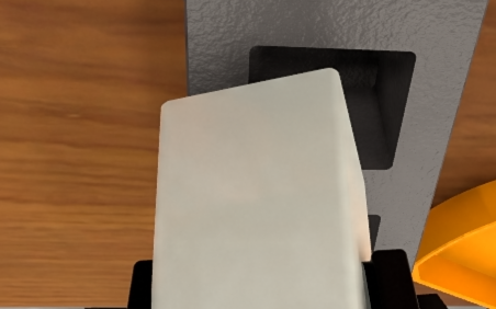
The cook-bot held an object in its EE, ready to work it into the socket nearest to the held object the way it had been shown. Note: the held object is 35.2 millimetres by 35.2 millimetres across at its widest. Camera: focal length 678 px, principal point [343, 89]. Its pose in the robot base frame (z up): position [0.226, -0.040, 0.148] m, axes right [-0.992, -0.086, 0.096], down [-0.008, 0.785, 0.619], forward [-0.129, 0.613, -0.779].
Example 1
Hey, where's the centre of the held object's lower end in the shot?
[269, 145]
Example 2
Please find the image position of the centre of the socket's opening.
[326, 113]
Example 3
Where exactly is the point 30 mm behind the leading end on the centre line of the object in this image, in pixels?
[273, 263]
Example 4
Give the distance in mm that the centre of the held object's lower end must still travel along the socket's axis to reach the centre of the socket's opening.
12.7 mm
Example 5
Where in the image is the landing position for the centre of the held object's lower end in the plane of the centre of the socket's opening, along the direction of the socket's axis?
[269, 106]
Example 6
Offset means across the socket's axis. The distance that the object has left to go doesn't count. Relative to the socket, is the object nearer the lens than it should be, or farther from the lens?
Nearer
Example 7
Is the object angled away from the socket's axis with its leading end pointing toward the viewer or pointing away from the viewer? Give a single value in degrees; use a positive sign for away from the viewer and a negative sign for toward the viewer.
-1
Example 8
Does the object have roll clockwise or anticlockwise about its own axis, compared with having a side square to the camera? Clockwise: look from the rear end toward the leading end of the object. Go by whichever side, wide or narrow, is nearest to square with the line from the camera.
Anticlockwise
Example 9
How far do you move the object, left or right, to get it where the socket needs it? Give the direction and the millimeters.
12.9 mm right
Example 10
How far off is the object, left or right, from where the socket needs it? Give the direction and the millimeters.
12.9 mm left
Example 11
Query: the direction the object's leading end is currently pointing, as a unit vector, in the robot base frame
[0.01, -0.01, -1.00]
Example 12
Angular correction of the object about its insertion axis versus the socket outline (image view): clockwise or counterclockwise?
clockwise
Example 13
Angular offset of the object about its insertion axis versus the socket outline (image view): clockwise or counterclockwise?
counterclockwise
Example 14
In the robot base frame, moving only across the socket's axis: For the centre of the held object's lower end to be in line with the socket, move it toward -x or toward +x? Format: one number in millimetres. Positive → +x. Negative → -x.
-13.1
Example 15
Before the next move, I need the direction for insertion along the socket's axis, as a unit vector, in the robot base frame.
[0.00, 0.00, -1.00]
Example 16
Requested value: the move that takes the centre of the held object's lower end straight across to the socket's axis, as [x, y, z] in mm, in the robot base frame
[-13.1, 1.8, 0.0]
